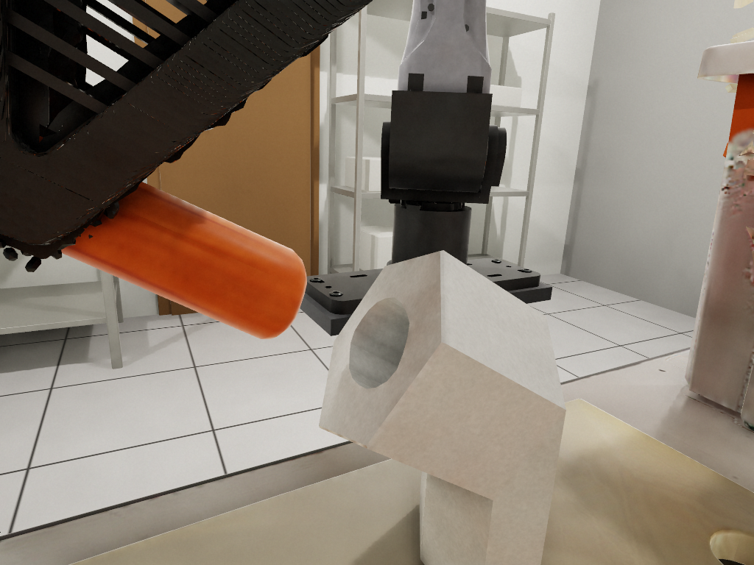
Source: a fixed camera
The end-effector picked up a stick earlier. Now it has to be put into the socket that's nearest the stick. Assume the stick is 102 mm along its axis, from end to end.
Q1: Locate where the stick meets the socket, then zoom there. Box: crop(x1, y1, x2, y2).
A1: crop(70, 100, 520, 550)
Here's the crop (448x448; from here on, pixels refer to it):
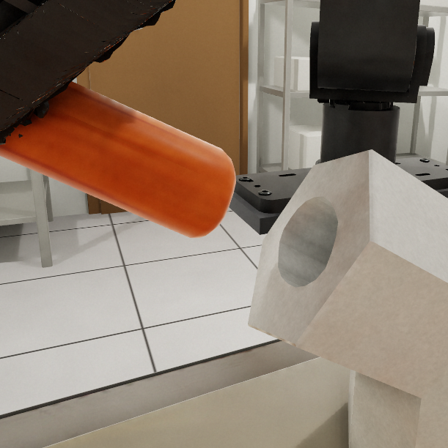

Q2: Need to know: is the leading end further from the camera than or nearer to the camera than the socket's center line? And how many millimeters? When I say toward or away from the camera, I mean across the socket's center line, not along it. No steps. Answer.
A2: nearer, 0.3 mm

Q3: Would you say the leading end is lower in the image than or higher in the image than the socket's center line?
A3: lower

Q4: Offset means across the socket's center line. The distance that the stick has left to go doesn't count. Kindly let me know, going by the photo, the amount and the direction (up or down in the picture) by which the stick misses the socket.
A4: Down, 0.6 mm

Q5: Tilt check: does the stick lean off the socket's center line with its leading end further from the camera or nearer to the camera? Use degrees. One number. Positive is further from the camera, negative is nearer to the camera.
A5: 4
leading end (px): (219, 199)
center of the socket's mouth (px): (305, 240)
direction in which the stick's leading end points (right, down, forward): [0.80, 0.41, 0.44]
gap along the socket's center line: 23.3 mm
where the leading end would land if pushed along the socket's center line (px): (305, 243)
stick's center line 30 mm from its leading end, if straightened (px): (86, 130)
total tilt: 5°
